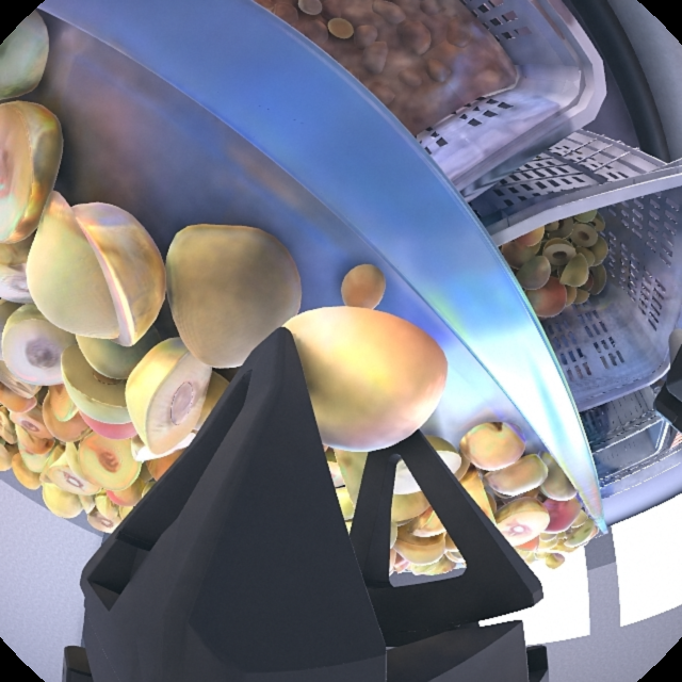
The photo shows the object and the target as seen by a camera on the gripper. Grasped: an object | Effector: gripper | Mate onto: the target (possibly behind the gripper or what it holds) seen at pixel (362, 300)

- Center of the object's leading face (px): (358, 368)
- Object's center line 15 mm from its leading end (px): (350, 410)
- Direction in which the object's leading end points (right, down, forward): [0.17, -0.78, 0.61]
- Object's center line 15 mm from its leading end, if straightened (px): (355, 408)
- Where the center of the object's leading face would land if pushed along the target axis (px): (362, 300)
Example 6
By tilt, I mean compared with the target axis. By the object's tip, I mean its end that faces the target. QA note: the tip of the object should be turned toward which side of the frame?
Left
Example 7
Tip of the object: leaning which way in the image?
Right
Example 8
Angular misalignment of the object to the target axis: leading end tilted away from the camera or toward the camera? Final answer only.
Toward
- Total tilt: 7.3°
